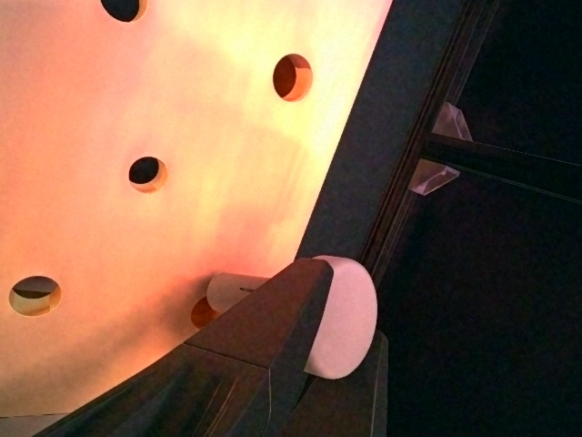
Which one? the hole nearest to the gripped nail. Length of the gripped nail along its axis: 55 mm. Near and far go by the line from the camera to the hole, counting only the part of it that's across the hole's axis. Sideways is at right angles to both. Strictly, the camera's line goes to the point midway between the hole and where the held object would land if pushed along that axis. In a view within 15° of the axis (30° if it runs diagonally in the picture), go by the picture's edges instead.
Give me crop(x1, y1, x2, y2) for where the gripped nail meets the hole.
crop(110, 190, 290, 370)
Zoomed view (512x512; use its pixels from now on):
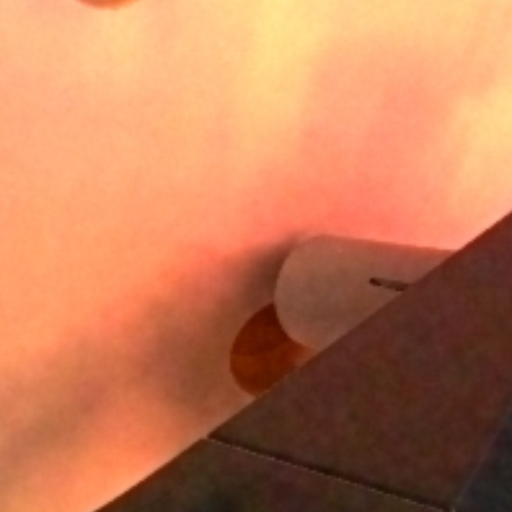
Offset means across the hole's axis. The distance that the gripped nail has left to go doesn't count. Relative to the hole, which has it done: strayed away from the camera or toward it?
toward
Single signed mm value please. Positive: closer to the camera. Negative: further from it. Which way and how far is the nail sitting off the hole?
13
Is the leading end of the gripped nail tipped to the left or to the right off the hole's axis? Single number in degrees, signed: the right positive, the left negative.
-23
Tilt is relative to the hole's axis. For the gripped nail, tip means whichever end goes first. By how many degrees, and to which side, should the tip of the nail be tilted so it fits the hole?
23° to the right
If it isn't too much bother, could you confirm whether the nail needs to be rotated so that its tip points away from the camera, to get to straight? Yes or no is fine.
No
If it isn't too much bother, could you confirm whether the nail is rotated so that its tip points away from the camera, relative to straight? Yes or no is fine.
Yes
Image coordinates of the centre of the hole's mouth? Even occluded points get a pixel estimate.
(286, 348)
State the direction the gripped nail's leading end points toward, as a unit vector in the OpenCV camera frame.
[-0.73, -0.02, 0.68]
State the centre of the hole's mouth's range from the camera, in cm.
17.3 cm
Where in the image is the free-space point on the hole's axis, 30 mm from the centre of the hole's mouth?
(372, 477)
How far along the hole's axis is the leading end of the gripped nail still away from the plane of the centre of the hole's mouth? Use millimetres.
11 mm
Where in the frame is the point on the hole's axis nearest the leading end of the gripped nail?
(315, 391)
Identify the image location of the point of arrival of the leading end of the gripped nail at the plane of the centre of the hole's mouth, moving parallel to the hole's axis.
(288, 250)
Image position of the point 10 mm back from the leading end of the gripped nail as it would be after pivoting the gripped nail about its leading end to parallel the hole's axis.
(349, 328)
